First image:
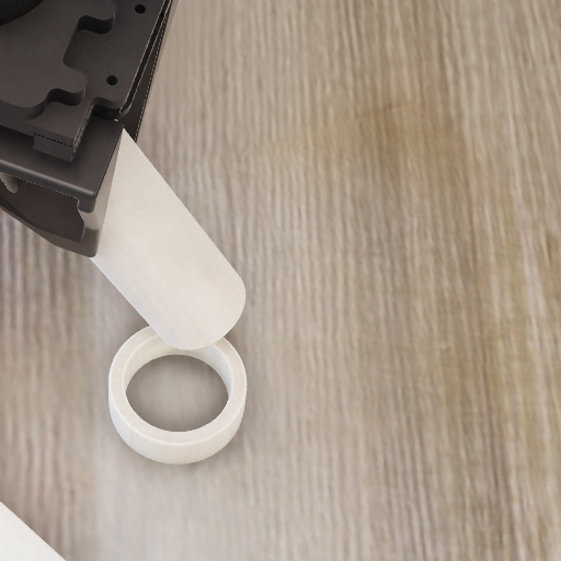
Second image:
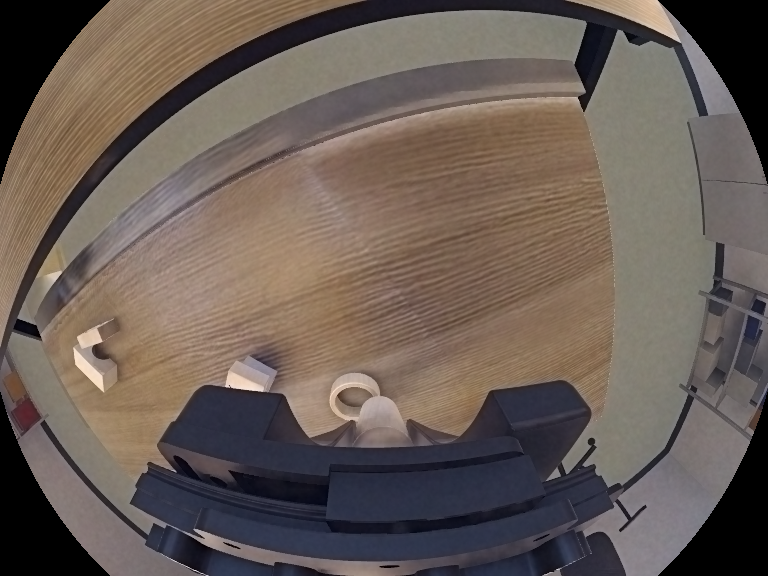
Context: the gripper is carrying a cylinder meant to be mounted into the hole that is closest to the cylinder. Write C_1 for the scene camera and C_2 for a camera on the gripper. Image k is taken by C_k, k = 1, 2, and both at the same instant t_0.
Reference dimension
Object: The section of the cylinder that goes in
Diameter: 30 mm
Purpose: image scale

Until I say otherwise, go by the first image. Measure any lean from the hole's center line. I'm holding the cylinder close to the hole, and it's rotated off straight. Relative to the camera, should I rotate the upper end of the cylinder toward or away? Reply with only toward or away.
toward
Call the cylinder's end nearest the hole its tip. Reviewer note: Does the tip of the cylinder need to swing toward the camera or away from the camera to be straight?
The tip needs to swing 5° away from the camera.
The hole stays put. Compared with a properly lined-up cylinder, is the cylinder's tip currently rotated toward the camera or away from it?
The tip is rotated 5° toward the camera.
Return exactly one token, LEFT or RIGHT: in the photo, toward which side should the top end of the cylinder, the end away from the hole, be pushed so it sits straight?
RIGHT
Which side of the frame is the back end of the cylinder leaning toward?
Left
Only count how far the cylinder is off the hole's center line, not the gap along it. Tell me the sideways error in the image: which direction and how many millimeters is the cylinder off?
Right, 5.4 mm
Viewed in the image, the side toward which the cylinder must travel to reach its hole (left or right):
Left
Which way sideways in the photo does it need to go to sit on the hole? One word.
left
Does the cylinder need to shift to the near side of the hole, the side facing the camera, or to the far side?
near
